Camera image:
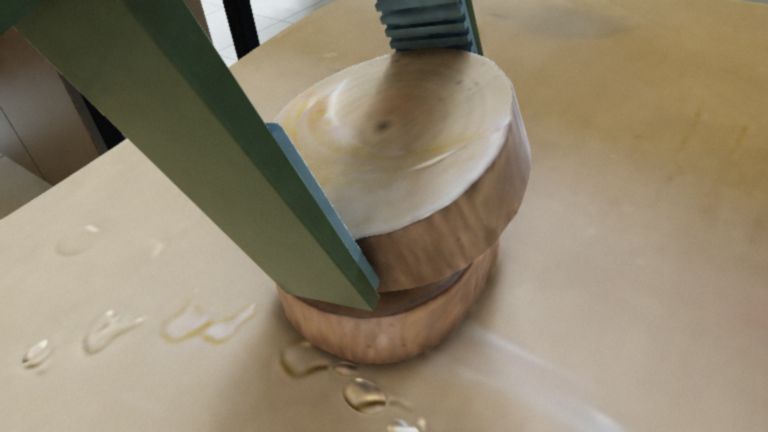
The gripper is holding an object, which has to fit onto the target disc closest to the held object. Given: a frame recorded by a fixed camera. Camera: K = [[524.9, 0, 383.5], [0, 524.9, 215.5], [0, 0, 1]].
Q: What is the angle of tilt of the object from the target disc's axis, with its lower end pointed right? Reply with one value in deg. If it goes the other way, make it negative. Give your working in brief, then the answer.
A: Lower end at (396, 183)
10 mm back along its center line: (384, 155)
If it were straight, that would be at (394, 152)
The difference has a component of 10.2 px left
At about 3.87 px/mm, that's 10.2 / 3.87 = 2.6 mm
Its back end leans asin(2.6 / 10) = 15° that way, so its lower end points right
Answer: 15
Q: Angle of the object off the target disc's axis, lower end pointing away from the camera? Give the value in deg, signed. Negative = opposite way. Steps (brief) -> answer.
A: Lower end at (396, 183)
10 mm back along its center line: (384, 155)
If it were straight, that would be at (394, 152)
The difference has a component of 1.2 px closer to the camera
At about 2.19 px/mm, that's 1.2 / 2.19 = 0.5 mm
Its back end leans asin(0.5 / 10) = 3° that way, so its lower end points farther from the camera
Answer: 3
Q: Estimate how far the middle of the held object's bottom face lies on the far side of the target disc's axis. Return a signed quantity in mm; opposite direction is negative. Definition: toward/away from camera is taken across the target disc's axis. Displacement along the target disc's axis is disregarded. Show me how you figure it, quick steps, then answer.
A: Lower end at (396, 183), target disc at (390, 220)
Gap along the axis ≈ 10.8 mm
Pushed straight on, it lands at (398, 213)
Its miss has a component of 6.6 px farther from the camera
Scale that way ≈ 2.33 px/mm
Offset = 6.6 / 2.33 = 2.8 mm
Answer: 2.8
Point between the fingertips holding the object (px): (395, 160)
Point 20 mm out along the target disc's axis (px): (385, 161)
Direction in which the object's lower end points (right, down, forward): [0.32, 0.67, 0.67]
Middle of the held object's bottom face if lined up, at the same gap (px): (387, 190)
